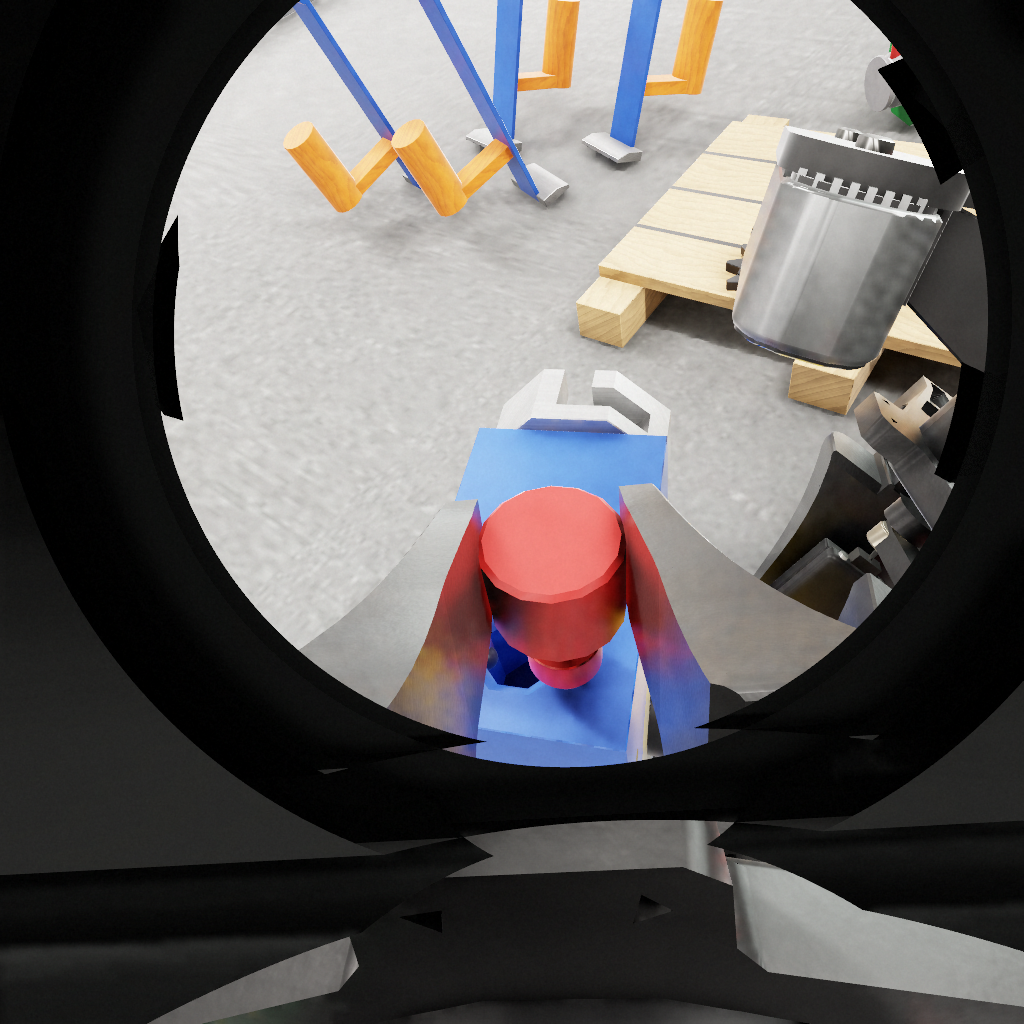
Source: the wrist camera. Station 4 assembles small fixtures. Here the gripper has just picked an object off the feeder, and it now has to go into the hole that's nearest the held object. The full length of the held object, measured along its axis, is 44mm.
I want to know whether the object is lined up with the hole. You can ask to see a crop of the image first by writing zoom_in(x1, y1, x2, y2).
zoom_in(420, 480, 780, 840)
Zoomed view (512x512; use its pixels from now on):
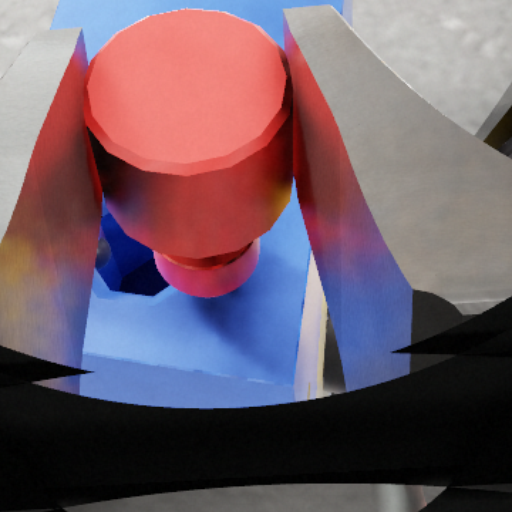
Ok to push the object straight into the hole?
No. Tilt the object's rear end 4° left and 2° closer to the camera, pivoting on its bottom. Shift the object 8.9 mm left and 8.7 mm farther from the camera. Then guide it straight in.
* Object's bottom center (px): [208, 262]
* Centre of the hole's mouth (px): [141, 238]
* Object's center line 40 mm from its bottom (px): [188, 101]
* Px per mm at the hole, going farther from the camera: 5.5
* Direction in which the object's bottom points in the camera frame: [0.12, 0.66, 0.74]
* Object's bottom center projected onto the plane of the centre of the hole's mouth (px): [209, 268]
